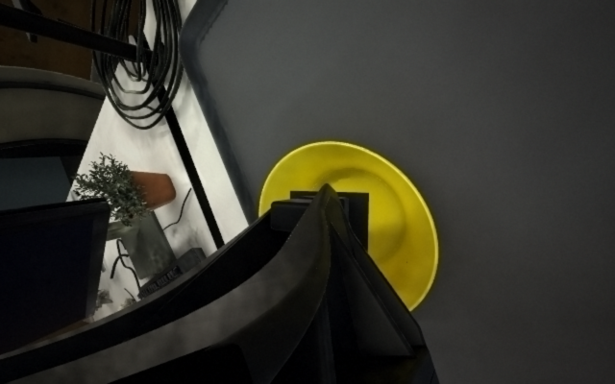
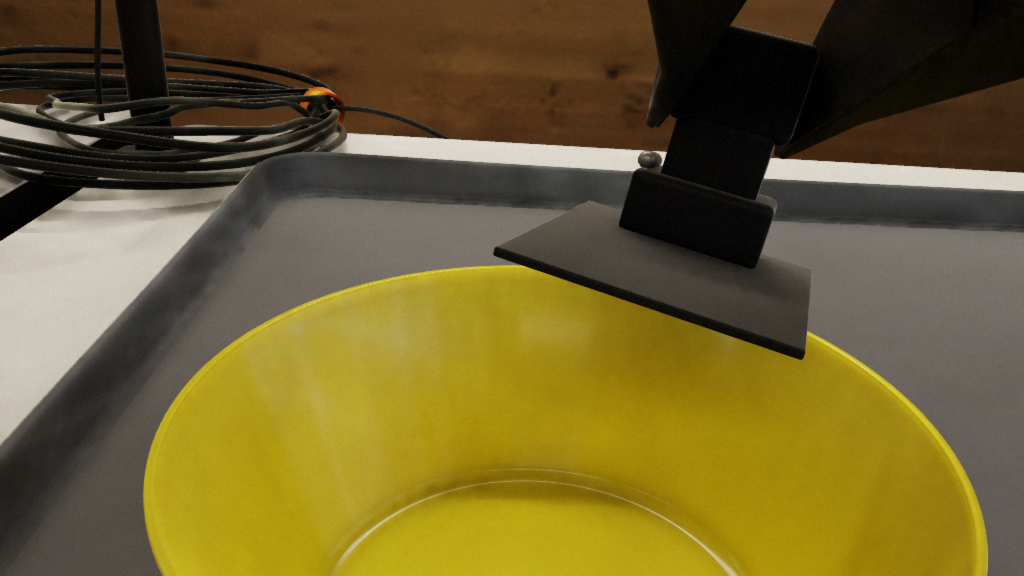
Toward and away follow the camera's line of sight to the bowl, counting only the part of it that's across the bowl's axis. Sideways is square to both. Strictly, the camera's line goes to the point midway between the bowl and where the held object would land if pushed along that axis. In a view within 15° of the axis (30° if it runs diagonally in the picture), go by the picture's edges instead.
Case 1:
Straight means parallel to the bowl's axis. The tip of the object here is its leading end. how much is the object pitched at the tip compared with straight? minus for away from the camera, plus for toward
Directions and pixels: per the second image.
+8°
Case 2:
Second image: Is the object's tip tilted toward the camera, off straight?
Yes.
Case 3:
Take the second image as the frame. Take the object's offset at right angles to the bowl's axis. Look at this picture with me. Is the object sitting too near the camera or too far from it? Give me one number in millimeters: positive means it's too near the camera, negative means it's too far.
-12.5 mm
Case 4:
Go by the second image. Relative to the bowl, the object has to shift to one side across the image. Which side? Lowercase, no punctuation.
left
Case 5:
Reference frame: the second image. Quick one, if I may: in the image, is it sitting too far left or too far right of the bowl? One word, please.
right
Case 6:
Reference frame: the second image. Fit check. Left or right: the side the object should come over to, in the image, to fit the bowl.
Left
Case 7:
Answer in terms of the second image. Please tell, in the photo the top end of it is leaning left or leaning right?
right
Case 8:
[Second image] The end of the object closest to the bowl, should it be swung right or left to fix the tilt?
It should be swung right.
